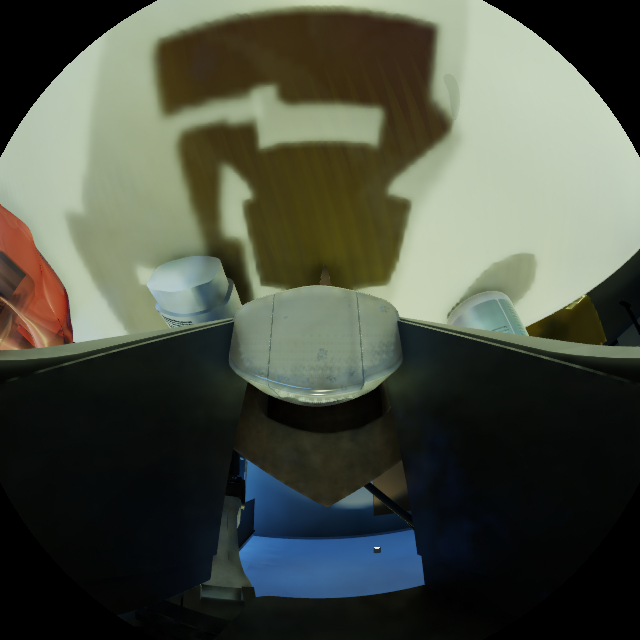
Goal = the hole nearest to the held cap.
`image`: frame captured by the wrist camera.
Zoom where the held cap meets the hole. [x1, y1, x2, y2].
[200, 240, 450, 490]
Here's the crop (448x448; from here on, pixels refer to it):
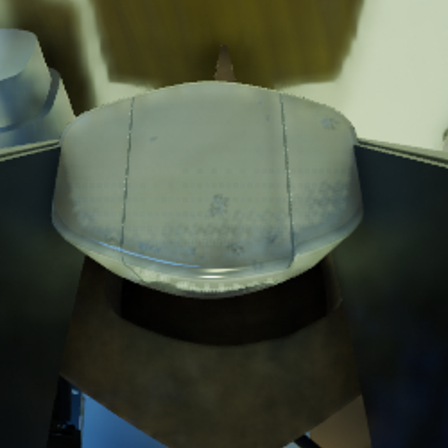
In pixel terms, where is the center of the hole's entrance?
[225, 265]
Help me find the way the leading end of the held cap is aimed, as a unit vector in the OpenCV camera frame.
[0.01, 0.43, 0.90]
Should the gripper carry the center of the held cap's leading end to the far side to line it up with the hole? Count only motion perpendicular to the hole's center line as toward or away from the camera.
no
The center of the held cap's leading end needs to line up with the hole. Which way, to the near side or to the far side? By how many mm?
near side, 8.0 mm
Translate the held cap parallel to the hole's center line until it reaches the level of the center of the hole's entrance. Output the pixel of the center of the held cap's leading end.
[209, 229]
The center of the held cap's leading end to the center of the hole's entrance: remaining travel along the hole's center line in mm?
4.1 mm
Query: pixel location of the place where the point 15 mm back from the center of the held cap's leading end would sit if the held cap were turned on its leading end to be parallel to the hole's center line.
[208, 176]
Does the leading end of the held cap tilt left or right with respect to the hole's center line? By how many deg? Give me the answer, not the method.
right, 0.5°
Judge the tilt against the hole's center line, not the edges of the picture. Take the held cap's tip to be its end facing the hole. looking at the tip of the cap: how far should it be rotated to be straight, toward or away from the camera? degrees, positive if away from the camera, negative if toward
-12.6°
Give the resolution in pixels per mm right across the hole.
5.2
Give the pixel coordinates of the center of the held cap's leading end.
[209, 219]
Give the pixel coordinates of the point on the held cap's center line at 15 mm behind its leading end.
[207, 195]
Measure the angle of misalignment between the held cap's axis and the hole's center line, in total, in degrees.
12.6°
